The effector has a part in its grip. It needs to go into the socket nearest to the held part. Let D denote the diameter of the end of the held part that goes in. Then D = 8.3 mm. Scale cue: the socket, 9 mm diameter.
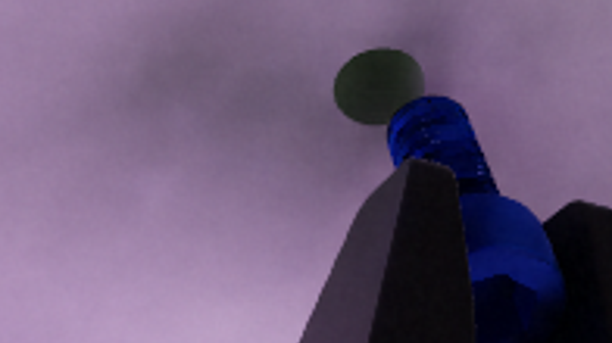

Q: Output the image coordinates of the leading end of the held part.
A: [427, 128]
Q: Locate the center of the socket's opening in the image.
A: [380, 87]
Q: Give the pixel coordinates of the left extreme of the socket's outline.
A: [335, 99]
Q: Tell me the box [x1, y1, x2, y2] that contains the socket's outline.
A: [335, 49, 424, 125]
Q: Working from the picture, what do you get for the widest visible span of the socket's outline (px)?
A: 91
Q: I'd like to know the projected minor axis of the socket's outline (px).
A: 75
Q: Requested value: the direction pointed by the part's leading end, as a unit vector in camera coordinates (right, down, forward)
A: [-0.16, -0.50, 0.85]
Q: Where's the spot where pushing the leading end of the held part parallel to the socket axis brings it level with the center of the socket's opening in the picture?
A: [419, 98]
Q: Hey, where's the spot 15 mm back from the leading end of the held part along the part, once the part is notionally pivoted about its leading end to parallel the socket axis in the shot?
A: [453, 224]
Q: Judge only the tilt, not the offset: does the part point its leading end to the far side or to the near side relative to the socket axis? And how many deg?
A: 2.1° to the far side
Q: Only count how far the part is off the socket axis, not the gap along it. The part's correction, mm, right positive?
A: -3 mm
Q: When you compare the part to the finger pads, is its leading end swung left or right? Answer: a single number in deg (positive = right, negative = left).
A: 3.0
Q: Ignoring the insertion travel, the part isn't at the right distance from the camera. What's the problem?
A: It's too far from the camera.
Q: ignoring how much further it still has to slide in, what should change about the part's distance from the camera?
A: make it closer
